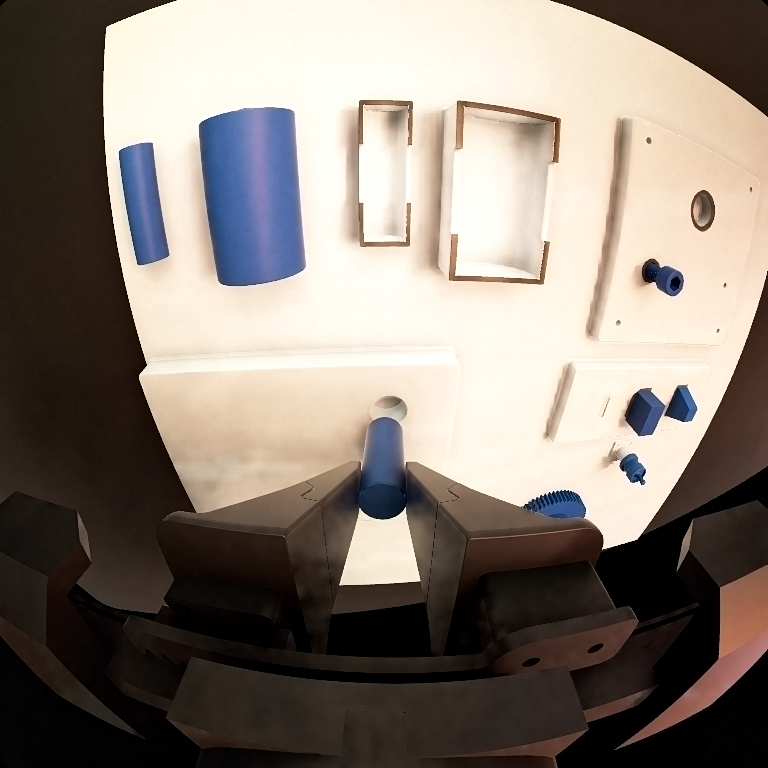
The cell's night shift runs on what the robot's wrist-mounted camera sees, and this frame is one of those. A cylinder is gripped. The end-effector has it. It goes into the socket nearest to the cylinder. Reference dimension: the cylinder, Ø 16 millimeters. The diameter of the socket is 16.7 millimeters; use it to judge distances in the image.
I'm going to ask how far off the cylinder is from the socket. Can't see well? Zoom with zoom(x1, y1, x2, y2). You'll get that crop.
zoom(260, 350, 480, 570)
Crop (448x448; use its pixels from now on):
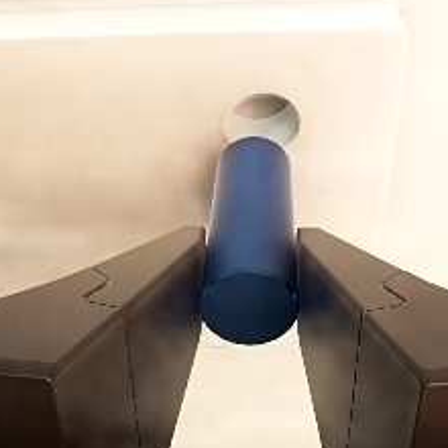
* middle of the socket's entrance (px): [262, 125]
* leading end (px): [254, 168]
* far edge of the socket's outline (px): [265, 154]
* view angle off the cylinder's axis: 28 deg
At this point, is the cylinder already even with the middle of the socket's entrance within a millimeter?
no
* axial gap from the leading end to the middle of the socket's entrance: 9.1 mm
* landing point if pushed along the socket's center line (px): [251, 143]
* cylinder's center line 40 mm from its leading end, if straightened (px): [269, 311]
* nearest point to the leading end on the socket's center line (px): [265, 150]
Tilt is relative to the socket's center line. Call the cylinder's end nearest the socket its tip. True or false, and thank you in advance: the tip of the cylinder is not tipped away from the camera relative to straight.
False
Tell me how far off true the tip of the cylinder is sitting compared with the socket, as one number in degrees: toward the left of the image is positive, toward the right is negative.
-4°
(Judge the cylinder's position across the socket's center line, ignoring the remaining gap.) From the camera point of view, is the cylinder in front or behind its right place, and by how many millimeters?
Behind, 4.8 mm
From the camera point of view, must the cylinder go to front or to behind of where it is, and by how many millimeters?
To front, 4.8 mm
